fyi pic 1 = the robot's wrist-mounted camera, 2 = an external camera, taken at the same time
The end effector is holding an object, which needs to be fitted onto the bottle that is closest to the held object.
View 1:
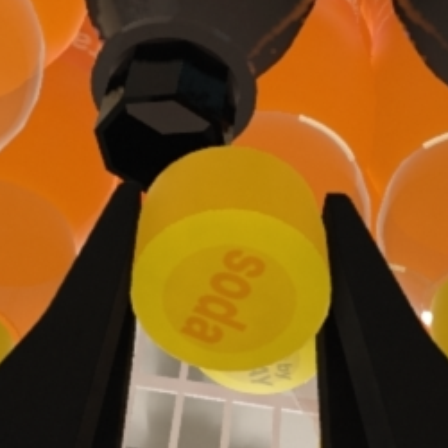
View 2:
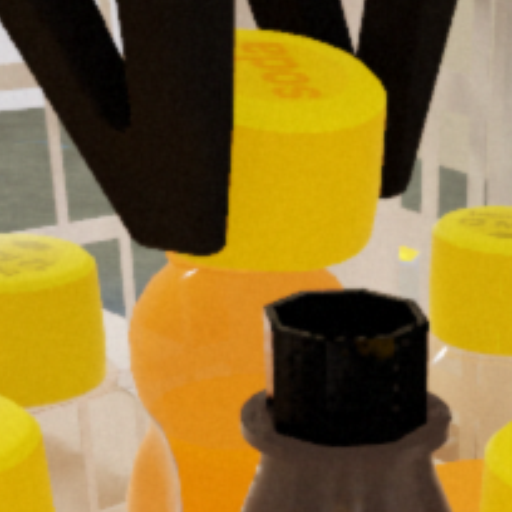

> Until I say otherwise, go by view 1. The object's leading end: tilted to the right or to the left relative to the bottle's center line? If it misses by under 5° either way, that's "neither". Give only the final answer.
neither

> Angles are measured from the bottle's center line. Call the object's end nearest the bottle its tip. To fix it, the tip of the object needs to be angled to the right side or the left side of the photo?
It needs to be angled to the right side.

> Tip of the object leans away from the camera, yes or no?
Yes

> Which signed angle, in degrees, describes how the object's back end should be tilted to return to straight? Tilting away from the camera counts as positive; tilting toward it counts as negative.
+13°

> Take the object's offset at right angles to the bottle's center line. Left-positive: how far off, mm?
-12.9 mm

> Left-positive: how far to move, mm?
12.9 mm

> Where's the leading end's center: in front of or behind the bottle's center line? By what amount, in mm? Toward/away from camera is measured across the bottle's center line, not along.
behind, 0.1 mm
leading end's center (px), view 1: x=229, y=224
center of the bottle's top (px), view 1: x=161, y=147
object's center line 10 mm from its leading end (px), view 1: x=230, y=262
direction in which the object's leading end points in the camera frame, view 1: [0.04, -0.45, 0.89]
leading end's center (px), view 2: x=263, y=216
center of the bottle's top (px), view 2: x=345, y=313
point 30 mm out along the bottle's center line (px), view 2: x=343, y=86
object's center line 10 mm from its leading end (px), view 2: x=267, y=142
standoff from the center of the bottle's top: 15.2 mm
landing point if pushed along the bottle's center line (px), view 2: x=267, y=331
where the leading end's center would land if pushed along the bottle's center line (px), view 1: x=237, y=160
